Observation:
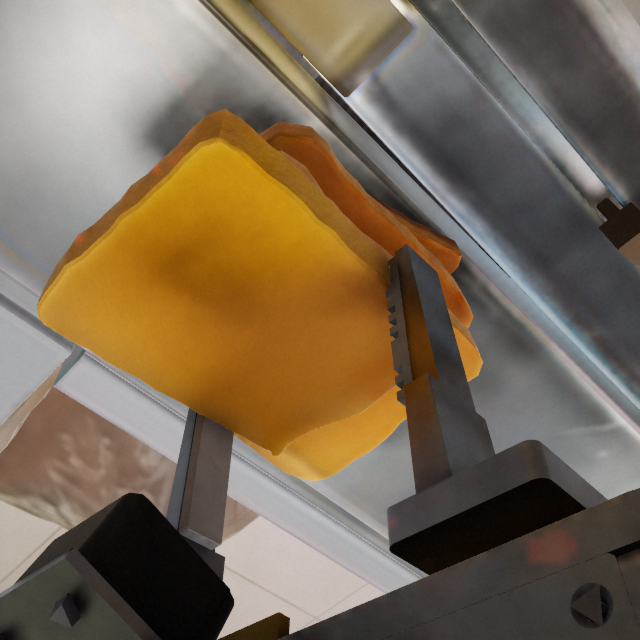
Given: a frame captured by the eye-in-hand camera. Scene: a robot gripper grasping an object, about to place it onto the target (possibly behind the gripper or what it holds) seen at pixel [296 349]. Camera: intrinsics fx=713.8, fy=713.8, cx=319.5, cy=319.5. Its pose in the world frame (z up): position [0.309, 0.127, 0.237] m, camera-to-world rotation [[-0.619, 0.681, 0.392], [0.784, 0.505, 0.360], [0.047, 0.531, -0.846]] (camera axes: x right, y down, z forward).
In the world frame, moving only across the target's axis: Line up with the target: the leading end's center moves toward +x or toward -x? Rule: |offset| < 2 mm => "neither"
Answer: +x
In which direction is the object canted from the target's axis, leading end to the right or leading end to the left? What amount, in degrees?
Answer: Right, 1.7°
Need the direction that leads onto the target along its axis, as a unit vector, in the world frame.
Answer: [0.00, 0.00, -1.00]
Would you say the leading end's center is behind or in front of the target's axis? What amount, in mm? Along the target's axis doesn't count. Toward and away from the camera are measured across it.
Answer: In front, 27.4 mm
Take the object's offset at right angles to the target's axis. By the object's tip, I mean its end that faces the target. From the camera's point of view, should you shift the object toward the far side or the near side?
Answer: The far side
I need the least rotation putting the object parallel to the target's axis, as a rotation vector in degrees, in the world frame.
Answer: [5, -10, 0]
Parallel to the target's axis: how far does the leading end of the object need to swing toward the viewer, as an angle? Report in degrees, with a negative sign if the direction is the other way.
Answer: -10.9
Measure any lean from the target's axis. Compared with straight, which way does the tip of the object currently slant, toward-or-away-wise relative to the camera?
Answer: Toward the camera
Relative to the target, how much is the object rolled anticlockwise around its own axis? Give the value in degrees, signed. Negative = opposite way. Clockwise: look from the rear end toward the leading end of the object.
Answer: -0.5
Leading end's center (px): (253, 295)
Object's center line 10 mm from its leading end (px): (251, 322)
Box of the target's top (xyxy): [119, 168, 483, 478]
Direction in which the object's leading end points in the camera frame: [-0.01, -0.68, 0.73]
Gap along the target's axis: 16.1 mm
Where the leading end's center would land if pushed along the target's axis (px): (255, 265)
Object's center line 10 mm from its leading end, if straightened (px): (252, 316)
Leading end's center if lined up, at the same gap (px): (297, 382)
